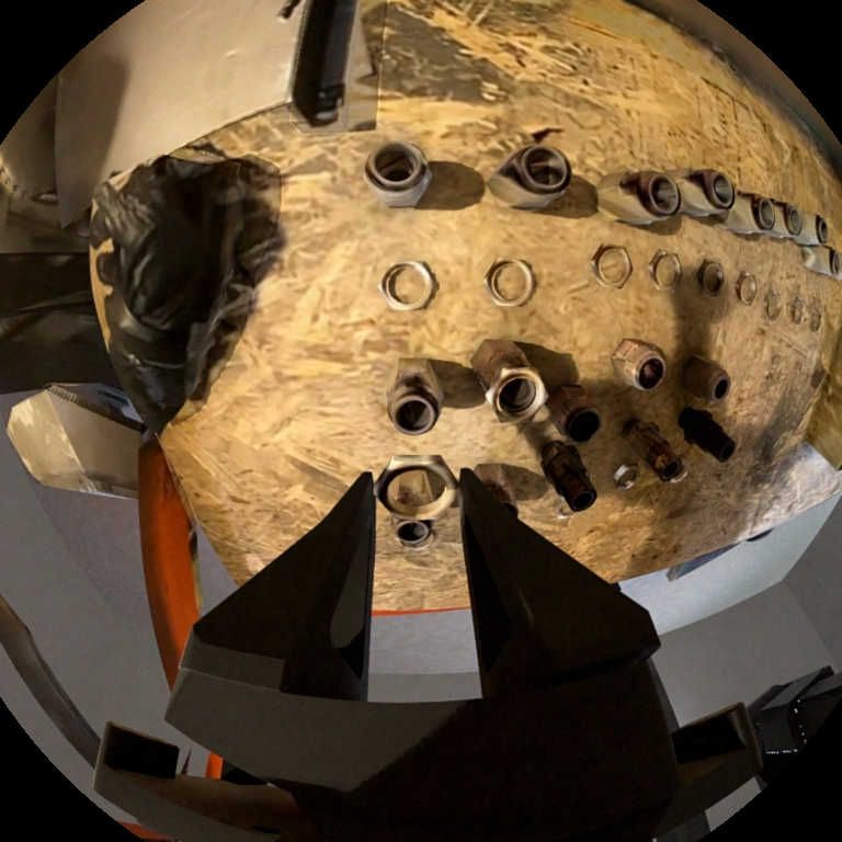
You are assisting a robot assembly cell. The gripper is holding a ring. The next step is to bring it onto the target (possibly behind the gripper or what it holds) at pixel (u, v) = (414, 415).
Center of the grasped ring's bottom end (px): [416, 485]
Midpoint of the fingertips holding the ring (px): [416, 484]
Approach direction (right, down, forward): [-0.04, -0.47, 0.88]
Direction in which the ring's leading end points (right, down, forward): [-0.03, -0.50, 0.87]
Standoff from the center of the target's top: 48 mm
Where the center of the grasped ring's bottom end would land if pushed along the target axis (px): [413, 418]
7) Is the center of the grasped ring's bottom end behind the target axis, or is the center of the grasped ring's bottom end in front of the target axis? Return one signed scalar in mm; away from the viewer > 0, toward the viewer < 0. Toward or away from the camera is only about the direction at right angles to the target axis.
2
